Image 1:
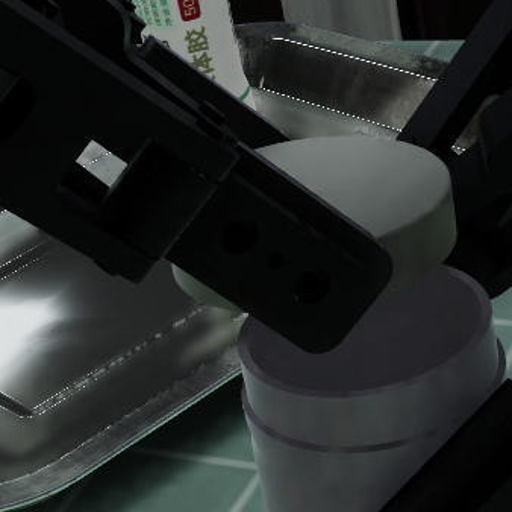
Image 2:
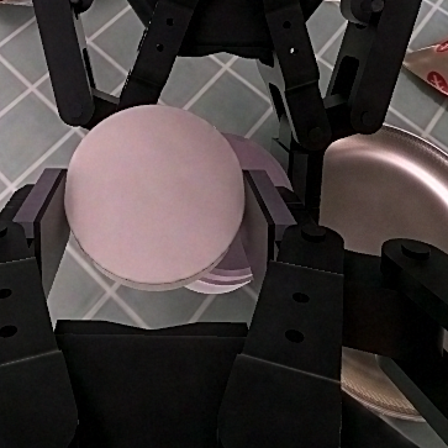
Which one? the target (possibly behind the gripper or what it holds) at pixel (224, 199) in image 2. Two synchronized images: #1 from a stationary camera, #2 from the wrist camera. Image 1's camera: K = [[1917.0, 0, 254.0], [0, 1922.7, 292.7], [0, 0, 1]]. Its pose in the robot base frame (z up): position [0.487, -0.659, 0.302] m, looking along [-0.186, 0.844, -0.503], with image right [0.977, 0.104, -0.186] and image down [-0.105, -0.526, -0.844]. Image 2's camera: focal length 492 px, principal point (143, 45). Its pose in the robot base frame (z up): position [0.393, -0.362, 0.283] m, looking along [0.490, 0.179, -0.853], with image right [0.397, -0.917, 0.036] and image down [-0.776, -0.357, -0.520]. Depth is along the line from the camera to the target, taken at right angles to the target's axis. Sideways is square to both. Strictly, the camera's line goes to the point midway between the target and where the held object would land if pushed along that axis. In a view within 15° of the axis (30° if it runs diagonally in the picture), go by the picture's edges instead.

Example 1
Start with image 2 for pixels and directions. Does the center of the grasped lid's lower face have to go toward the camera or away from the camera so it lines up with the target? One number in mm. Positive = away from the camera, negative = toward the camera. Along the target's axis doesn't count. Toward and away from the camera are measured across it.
+11.0
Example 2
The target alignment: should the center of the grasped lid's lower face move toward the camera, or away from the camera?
Away
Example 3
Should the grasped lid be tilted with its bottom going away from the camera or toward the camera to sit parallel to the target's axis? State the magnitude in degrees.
1 degree away
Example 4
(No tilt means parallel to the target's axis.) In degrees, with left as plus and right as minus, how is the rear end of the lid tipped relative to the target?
+5°
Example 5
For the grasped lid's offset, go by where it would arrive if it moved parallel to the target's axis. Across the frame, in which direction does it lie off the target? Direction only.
left
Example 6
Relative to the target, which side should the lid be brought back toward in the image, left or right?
Right
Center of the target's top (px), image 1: (362, 323)
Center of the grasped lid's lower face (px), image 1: (314, 248)
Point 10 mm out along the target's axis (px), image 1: (353, 274)
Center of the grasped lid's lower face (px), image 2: (154, 197)
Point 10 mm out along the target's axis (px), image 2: (230, 190)
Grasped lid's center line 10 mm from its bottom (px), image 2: (154, 186)
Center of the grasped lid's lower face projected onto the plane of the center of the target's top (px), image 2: (153, 200)
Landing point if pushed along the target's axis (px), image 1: (318, 268)
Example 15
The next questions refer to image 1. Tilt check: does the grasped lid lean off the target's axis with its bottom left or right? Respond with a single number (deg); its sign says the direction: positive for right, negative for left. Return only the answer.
-3
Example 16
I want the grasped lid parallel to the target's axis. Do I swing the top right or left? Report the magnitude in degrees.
3 degrees left
